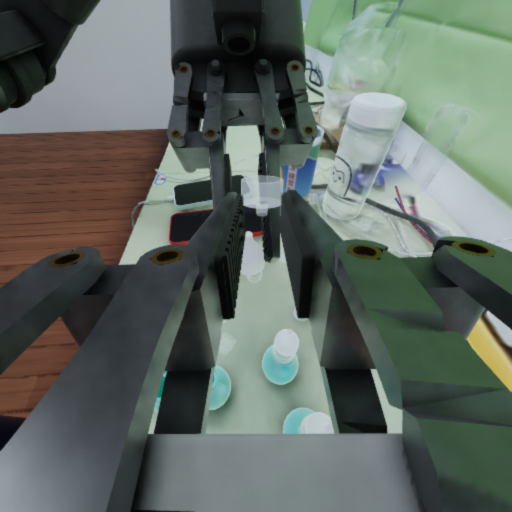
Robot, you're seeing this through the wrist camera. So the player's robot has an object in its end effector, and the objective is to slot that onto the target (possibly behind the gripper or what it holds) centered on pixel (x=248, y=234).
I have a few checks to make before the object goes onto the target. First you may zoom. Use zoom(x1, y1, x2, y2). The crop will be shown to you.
zoom(210, 160, 310, 260)
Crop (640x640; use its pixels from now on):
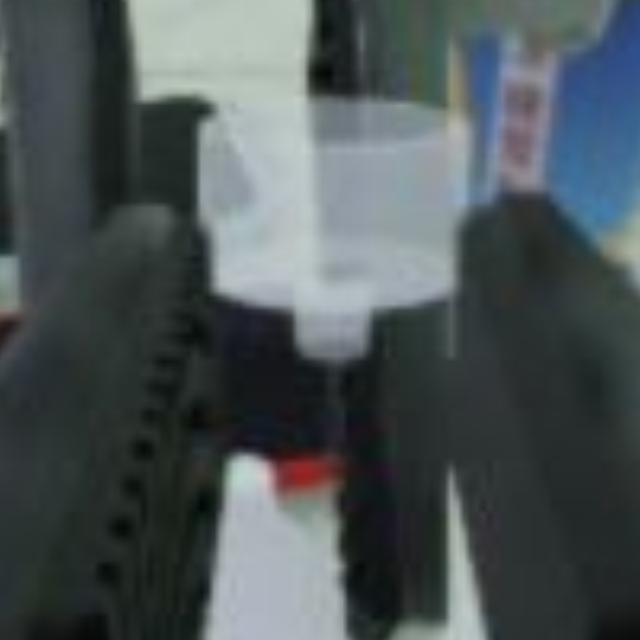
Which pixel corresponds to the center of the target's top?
[245, 474]
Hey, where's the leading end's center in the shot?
[332, 349]
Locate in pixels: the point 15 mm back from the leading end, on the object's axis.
[334, 149]
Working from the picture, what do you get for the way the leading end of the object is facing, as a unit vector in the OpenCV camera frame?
[0.00, 0.87, 0.49]
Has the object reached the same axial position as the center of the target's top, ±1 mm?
no
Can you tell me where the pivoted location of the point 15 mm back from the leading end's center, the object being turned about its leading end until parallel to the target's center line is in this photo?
[336, 180]
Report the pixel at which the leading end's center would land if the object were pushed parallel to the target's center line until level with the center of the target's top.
[329, 488]
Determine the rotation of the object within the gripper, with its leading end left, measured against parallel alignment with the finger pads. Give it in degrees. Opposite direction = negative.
1.9
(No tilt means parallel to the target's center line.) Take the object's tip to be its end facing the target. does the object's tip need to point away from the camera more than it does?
yes
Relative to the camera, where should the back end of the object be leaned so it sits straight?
Toward the camera
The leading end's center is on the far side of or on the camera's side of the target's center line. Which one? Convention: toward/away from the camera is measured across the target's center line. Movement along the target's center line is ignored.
camera's side
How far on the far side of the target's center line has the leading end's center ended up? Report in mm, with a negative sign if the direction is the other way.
-1.8
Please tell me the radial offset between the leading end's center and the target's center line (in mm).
7.3 mm
